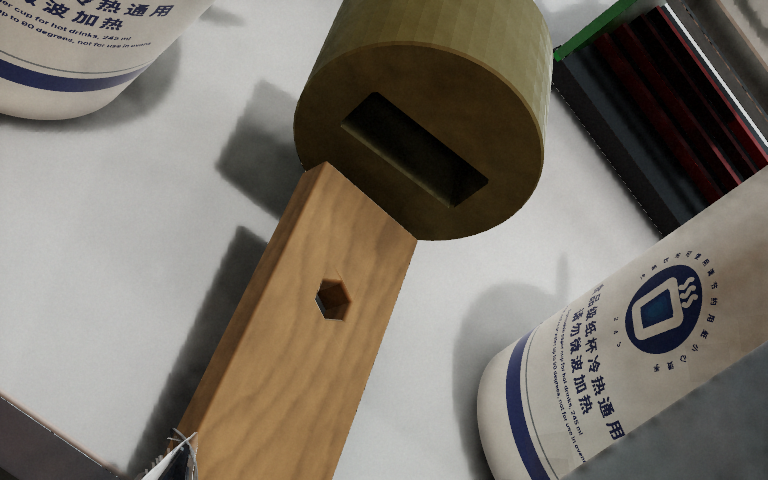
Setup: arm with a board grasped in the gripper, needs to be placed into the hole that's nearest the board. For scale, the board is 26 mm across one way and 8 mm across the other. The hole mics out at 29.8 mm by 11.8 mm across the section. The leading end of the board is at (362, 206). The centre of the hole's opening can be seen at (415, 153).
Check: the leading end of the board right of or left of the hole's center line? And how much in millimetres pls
Left, 7.1 mm
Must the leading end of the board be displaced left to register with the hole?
No
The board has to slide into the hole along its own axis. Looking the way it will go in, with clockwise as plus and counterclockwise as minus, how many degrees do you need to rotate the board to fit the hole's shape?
-7°
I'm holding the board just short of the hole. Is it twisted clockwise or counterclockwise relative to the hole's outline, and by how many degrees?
Clockwise, 7 degrees.
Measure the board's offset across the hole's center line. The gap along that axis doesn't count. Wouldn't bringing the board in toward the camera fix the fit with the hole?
Yes
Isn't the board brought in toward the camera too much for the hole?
No
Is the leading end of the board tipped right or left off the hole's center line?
Right
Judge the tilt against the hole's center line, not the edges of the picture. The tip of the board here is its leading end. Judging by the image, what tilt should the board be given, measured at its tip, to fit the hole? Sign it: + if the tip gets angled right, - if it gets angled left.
-5°
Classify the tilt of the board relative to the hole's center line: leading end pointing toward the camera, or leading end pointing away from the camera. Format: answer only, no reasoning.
Toward
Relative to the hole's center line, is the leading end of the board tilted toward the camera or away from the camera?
Toward
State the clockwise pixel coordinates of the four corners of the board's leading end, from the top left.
(302, 172), (327, 158), (420, 239), (393, 249)
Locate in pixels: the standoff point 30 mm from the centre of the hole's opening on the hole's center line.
(385, 264)
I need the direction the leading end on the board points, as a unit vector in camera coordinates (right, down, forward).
[0.30, -0.77, 0.57]
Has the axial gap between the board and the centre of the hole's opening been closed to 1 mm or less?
No
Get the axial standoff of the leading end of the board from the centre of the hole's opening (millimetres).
8.3 mm
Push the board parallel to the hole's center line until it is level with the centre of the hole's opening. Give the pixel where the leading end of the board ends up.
(370, 179)
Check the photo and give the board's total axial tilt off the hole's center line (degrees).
10°
